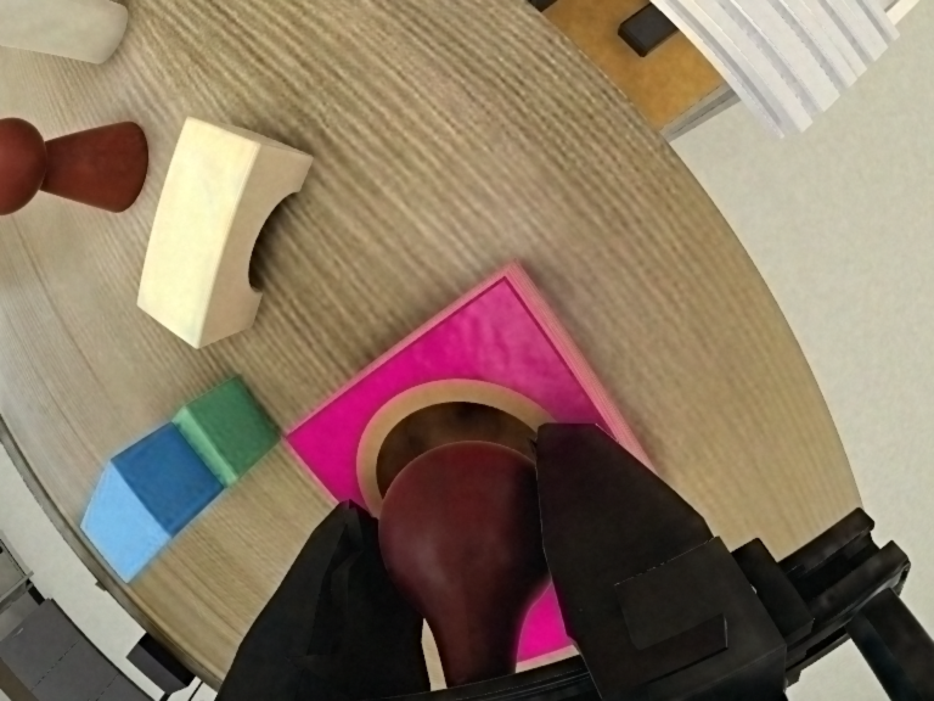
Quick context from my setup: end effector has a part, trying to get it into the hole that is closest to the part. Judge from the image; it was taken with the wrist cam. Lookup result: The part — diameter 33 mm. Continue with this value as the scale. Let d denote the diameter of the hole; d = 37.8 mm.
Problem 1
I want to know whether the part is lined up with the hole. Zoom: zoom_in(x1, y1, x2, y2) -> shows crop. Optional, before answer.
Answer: zoom_in(250, 241, 710, 701)
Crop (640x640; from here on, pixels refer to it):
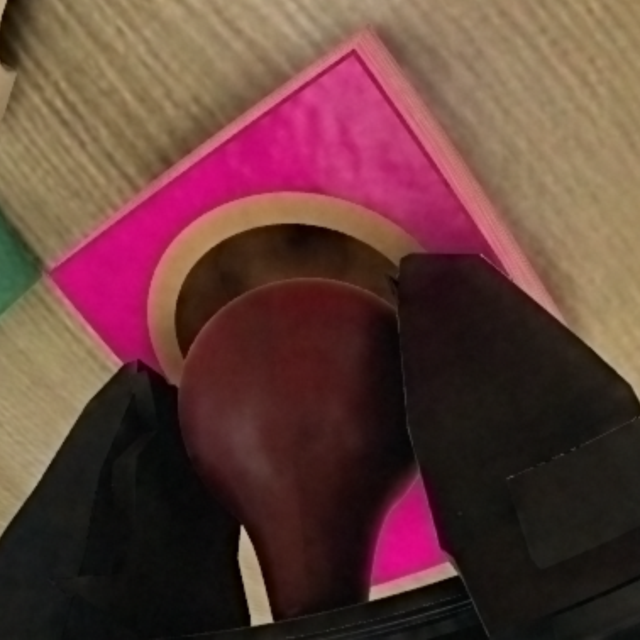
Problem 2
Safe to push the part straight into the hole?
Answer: Not yet. Swing the part's rear end 11.5° left and 5.7° toward the camera, pivoting on its leading end. Then guide it straight in.
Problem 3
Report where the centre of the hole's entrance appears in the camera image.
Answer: (298, 342)
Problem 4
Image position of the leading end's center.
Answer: (305, 357)
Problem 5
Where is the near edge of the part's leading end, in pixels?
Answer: (330, 273)
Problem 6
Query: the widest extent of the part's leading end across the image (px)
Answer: 212 px
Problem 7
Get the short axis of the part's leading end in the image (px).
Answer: 152 px
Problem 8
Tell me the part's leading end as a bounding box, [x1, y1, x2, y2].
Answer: [199, 271, 411, 424]
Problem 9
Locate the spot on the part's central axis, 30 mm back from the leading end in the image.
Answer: (316, 546)
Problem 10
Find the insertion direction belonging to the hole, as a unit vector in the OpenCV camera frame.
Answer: [0.15, -0.27, 0.95]
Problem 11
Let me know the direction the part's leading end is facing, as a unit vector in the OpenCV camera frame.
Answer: [-0.03, -0.41, 0.91]
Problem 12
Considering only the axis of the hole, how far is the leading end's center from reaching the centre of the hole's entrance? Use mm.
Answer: 4.2 mm
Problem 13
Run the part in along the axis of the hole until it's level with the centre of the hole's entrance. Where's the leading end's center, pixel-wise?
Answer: (309, 340)
